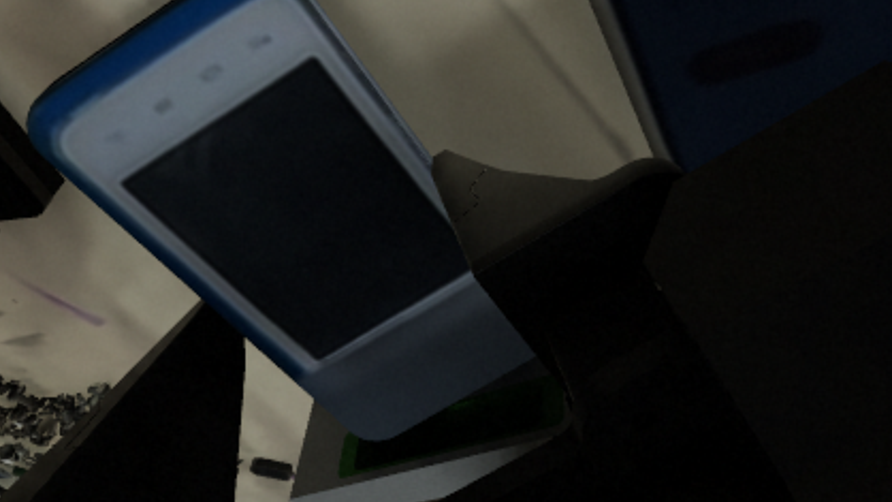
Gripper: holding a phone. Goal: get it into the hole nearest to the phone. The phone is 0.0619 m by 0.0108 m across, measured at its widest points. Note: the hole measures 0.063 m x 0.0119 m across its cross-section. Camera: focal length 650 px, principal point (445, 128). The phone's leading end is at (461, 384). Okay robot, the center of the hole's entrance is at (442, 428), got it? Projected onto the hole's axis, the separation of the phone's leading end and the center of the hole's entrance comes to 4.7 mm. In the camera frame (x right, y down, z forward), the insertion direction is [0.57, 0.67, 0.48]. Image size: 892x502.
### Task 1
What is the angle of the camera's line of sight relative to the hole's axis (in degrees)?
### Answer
44.2

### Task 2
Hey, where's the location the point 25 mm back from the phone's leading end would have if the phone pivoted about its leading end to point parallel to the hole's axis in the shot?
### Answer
(408, 339)

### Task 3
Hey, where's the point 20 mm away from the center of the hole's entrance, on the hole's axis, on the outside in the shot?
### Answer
(399, 394)

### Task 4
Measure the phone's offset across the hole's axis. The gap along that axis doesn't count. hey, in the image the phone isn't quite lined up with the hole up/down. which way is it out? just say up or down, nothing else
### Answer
up

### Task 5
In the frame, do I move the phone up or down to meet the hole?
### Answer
down

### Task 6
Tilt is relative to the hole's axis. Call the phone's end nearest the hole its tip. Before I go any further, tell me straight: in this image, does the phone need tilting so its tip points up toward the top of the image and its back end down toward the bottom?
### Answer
Yes

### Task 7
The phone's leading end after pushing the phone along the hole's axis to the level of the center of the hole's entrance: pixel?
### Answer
(471, 392)

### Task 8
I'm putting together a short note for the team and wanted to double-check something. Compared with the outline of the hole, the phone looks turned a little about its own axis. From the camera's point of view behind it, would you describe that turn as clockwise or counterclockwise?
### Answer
Counterclockwise

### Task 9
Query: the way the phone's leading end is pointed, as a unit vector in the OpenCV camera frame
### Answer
[0.51, 0.73, 0.45]
